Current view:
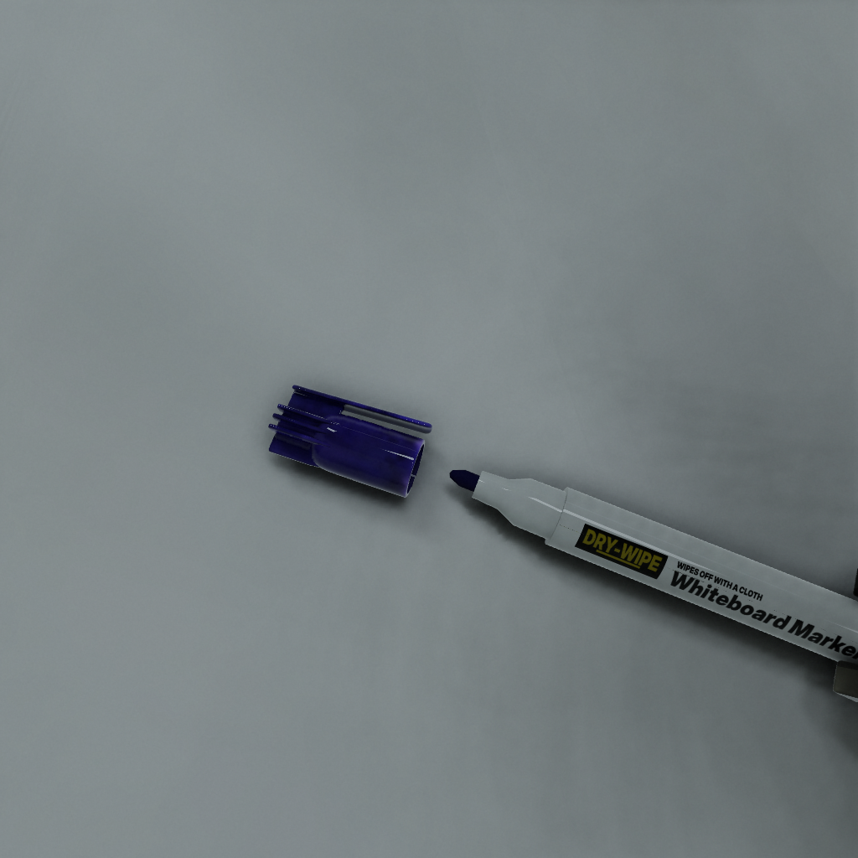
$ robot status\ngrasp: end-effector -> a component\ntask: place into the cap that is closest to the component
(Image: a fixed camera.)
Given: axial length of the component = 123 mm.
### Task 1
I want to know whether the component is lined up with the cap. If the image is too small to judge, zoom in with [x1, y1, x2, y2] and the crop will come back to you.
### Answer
[360, 380, 540, 560]
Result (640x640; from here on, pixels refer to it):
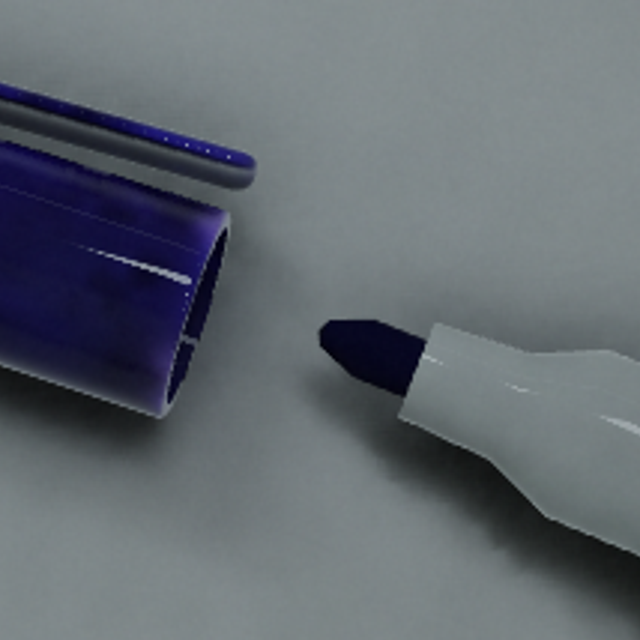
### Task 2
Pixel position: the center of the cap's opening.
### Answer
[196, 315]
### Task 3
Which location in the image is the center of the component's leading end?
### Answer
[318, 330]
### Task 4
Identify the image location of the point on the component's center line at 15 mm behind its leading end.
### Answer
[516, 409]
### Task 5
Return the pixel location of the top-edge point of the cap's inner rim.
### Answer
[225, 227]
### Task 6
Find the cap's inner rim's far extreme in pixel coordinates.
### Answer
[205, 317]
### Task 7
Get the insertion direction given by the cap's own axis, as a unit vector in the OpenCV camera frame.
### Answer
[-0.95, -0.30, 0.10]
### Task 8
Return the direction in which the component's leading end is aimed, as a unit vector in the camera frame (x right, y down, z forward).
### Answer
[-0.92, -0.36, 0.12]
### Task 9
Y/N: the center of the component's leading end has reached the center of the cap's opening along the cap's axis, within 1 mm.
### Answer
No
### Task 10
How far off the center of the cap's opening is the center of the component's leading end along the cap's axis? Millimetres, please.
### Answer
8.5 mm
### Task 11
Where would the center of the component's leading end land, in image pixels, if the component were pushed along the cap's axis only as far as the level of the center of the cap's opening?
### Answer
[204, 292]
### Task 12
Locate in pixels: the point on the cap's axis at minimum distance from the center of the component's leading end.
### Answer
[310, 352]
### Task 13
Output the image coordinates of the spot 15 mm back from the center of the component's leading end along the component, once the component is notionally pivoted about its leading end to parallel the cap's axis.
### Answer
[520, 396]
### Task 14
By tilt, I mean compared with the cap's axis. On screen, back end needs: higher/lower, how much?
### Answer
Higher, 4°
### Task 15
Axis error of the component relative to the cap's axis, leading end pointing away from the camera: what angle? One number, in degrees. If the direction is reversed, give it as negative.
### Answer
+1
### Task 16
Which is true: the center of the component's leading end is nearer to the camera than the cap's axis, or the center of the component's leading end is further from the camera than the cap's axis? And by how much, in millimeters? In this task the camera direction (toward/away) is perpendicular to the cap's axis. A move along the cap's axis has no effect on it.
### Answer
0.4 mm further
